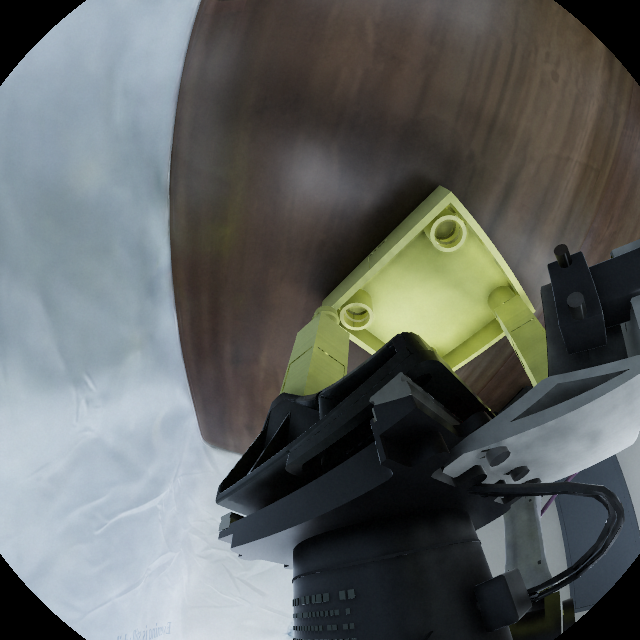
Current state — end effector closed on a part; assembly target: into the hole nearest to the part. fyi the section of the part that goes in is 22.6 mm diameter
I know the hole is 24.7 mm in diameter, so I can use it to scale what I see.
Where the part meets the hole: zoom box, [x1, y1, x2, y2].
[260, 240, 420, 400]
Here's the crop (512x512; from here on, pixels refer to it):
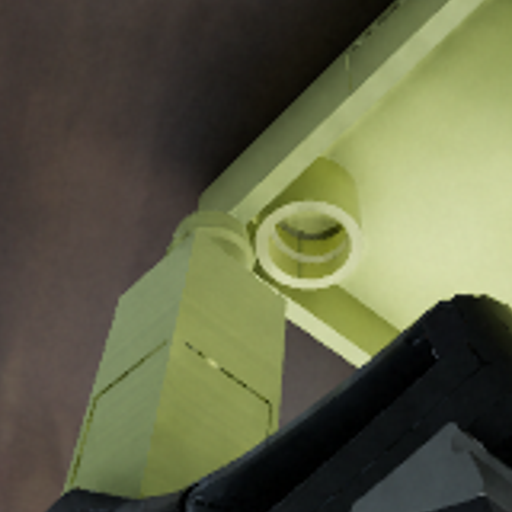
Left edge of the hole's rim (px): [266, 243]
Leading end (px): [212, 239]
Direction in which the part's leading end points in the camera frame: [0.13, -0.59, 0.80]
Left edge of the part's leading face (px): [174, 236]
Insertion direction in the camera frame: [0.11, -0.60, 0.79]
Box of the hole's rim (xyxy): [267, 211, 351, 279]
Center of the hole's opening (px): [309, 246]

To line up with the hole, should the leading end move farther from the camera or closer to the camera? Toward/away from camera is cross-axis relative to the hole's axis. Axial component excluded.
Farther

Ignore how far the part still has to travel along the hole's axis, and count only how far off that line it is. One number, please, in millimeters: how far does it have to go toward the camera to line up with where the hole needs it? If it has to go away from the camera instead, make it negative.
-11 mm
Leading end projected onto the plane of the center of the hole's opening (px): [217, 208]
